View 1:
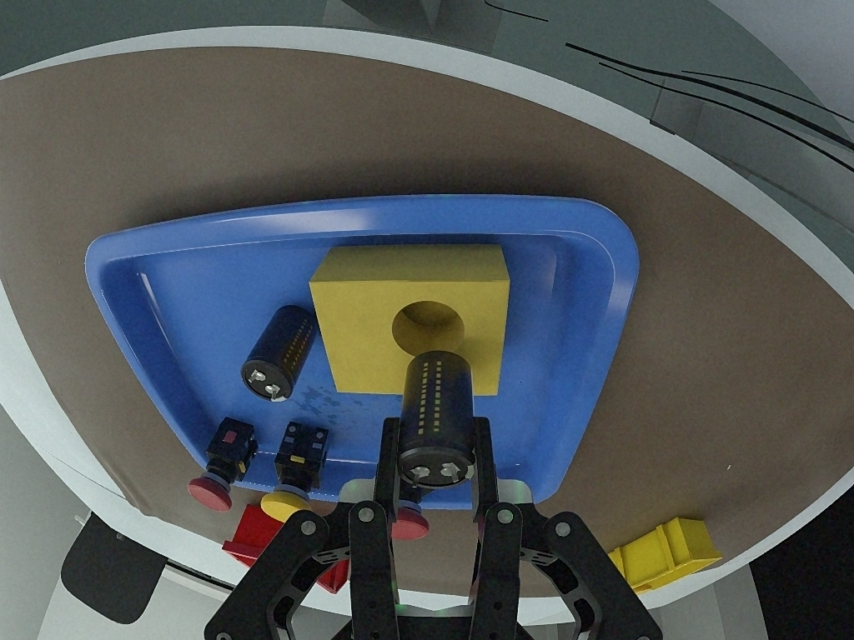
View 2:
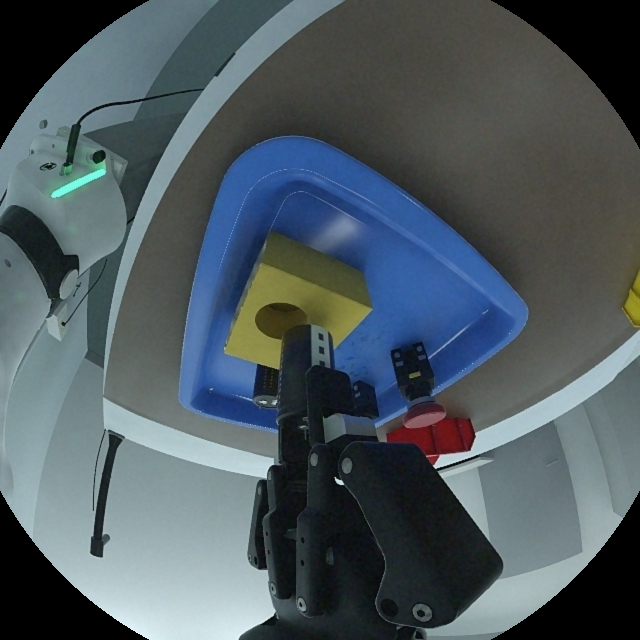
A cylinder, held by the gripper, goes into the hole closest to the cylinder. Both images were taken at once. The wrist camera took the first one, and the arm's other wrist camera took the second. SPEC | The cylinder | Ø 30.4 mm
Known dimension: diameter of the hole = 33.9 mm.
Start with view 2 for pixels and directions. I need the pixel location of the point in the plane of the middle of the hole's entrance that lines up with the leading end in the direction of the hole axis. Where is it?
[307, 325]
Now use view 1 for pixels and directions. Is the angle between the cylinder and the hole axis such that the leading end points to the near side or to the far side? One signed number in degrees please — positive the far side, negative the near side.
-0.2
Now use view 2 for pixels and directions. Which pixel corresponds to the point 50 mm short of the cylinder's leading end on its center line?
[307, 420]
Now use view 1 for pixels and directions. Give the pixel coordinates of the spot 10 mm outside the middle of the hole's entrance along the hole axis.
[426, 345]
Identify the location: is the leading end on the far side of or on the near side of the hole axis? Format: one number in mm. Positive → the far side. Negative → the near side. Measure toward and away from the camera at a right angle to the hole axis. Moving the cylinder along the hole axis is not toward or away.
14.7
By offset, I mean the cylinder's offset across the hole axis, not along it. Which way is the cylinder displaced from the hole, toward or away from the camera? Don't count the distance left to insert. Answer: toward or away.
away
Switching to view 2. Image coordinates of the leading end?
[307, 340]
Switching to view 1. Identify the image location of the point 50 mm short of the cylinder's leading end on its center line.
[435, 466]
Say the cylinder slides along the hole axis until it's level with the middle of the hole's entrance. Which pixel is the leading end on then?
[440, 356]
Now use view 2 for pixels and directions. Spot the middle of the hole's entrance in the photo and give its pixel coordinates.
[281, 322]
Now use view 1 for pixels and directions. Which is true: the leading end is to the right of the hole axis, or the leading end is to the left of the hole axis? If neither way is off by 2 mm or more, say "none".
Right
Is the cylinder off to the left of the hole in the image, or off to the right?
It's off to the right.
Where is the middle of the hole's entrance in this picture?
[428, 331]
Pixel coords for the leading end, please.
[439, 373]
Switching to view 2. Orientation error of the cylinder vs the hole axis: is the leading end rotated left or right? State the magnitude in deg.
Left, 0.4°
